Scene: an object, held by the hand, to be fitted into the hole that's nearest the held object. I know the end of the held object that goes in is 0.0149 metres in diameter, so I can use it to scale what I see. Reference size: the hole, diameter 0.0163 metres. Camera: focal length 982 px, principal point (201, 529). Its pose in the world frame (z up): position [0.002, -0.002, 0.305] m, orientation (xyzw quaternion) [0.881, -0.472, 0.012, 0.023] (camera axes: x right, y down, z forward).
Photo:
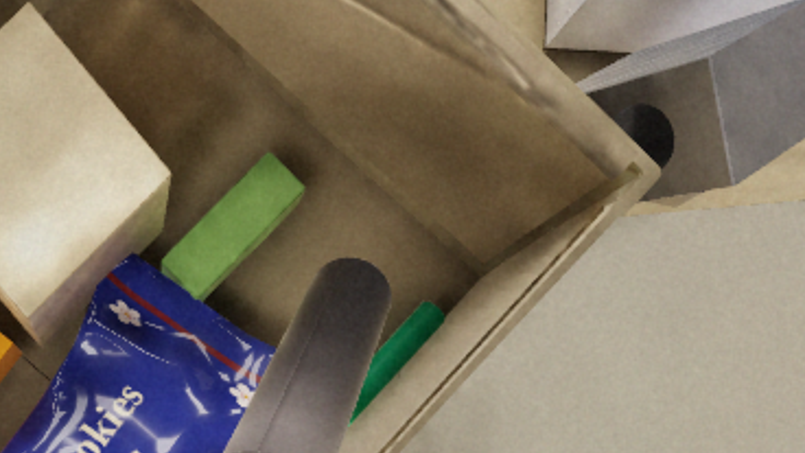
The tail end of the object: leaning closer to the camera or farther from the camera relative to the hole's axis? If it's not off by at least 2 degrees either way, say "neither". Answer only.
closer
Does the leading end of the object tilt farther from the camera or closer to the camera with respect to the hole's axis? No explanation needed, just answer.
farther
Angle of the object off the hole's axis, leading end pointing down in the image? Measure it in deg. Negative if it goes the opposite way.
-16
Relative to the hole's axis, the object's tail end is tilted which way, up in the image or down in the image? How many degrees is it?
16 degrees down
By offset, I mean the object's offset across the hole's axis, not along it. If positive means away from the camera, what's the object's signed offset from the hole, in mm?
-8 mm
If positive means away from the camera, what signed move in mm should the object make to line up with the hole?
+8 mm
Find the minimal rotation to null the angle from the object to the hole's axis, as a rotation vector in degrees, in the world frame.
[-18, -22, -18]
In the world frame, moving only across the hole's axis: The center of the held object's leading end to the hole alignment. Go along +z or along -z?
-z
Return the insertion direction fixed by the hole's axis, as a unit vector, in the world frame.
[0.84, -0.37, -0.39]
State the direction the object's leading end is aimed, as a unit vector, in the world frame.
[0.67, 0.05, -0.74]
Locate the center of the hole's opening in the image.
(640, 140)
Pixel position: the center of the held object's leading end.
(350, 295)
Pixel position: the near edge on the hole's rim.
(670, 123)
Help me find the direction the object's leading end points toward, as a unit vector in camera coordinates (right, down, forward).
[0.30, -0.61, 0.74]
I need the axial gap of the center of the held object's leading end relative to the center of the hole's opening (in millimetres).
100
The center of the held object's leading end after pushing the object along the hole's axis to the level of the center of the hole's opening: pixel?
(664, 110)
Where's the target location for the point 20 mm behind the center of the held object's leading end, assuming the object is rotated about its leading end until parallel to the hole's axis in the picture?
(270, 342)
